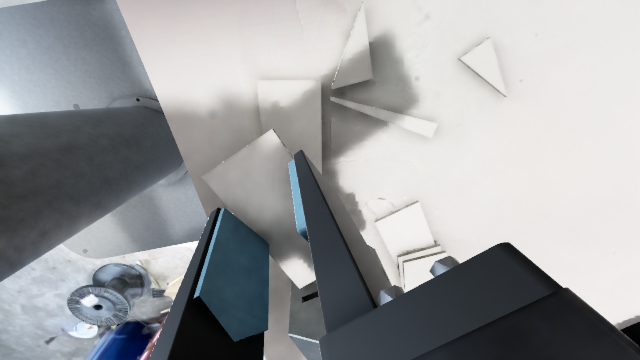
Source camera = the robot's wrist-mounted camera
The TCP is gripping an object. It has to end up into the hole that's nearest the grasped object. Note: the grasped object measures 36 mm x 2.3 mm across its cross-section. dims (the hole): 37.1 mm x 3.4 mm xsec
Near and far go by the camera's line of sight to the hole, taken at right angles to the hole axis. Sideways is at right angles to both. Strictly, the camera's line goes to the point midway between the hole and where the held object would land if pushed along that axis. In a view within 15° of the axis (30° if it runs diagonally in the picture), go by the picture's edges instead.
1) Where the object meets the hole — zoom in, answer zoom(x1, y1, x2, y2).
zoom(190, 80, 470, 360)
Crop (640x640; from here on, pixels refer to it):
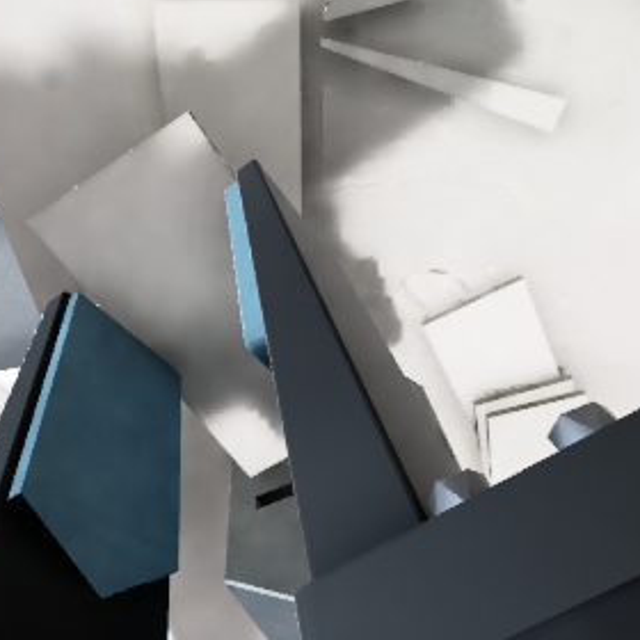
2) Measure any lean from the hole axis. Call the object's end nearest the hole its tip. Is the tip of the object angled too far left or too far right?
Too far right
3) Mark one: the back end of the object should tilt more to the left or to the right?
right
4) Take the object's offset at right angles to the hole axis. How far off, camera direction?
4.0 mm too far from the camera.
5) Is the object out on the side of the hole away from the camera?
Yes
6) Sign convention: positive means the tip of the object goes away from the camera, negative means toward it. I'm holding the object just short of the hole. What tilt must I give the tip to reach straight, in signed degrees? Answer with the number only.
5
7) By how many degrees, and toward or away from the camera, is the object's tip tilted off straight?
5 degrees, toward the camera.
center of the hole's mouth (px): (332, 472)
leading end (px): (318, 436)
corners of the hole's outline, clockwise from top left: (255, 496), (409, 435), (414, 447), (255, 509)
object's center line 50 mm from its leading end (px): (181, 261)
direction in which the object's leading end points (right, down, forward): [0.54, 0.79, 0.30]
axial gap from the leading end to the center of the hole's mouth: 7.0 mm
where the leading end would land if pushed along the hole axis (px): (330, 457)
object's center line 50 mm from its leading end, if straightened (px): (212, 248)
